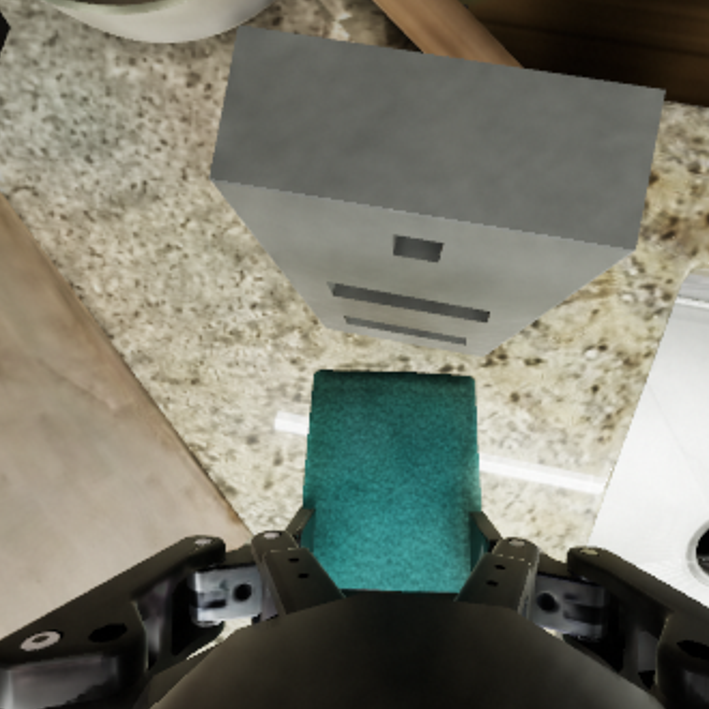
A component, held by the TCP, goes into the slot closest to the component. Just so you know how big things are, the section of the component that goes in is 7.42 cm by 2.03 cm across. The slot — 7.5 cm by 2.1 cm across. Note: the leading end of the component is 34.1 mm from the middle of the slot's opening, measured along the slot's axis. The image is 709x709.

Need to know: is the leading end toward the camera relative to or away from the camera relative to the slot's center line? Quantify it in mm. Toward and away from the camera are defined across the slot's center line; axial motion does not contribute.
Hard to tell from this view: somewhere between 4 mm toward and 11 mm away. I'd look again from closer, or from another side.

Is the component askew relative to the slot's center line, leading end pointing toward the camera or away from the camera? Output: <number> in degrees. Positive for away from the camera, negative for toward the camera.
15

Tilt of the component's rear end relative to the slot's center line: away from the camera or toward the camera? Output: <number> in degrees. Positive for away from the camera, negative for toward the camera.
-15
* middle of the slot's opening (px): (410,303)
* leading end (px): (396,377)
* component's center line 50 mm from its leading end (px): (394,489)
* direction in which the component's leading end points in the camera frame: [0.02, -0.96, 0.26]
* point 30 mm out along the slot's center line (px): (397,368)
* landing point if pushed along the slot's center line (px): (410,303)
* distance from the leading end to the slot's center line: 1 mm
